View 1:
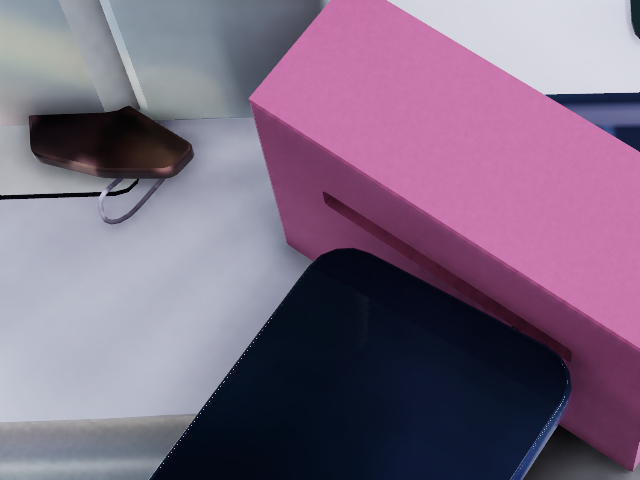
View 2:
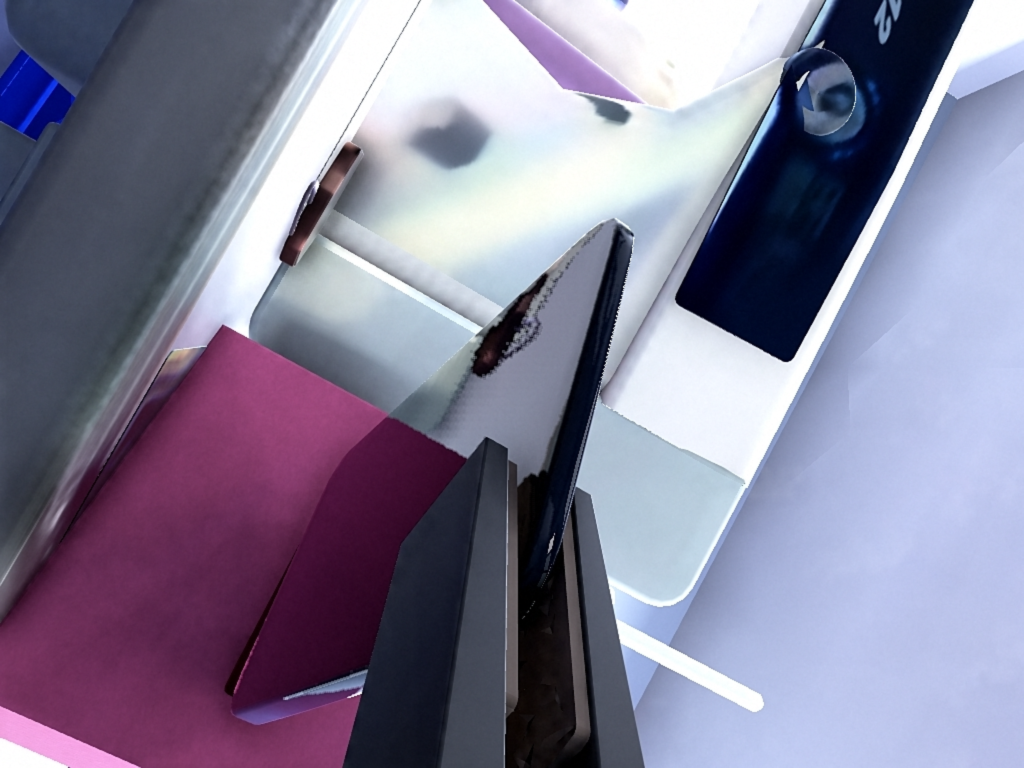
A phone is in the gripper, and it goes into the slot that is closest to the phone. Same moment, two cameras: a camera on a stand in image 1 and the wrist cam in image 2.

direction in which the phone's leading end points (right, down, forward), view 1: [0.55, -0.74, 0.39]
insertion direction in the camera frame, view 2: [-0.43, 0.50, 0.75]
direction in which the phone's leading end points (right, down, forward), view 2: [-0.50, 0.40, 0.77]
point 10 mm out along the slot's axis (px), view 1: [423, 301]
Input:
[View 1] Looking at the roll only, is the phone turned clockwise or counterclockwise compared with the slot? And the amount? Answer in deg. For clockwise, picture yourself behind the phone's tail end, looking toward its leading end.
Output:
4° counterclockwise
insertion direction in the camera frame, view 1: [0.60, -0.75, 0.27]
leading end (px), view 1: [457, 303]
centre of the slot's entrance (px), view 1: [444, 274]
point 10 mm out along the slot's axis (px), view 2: [314, 556]
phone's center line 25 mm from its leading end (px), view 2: [323, 564]
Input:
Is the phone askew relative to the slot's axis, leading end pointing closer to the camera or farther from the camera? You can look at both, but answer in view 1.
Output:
farther
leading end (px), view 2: [296, 583]
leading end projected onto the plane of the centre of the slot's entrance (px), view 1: [467, 290]
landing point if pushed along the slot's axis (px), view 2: [292, 588]
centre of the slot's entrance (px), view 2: [306, 567]
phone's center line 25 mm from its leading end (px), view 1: [410, 371]
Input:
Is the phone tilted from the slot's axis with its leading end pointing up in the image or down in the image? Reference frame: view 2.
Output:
up
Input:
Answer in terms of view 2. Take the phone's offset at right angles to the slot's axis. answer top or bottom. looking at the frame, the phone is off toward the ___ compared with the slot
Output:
bottom
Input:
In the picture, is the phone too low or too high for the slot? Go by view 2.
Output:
It's too low in the picture.
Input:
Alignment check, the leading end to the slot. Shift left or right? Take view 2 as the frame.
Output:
right
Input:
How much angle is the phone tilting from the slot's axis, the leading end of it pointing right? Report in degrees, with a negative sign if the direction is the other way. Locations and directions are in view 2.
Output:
-5
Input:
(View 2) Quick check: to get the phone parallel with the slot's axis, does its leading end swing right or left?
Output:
right
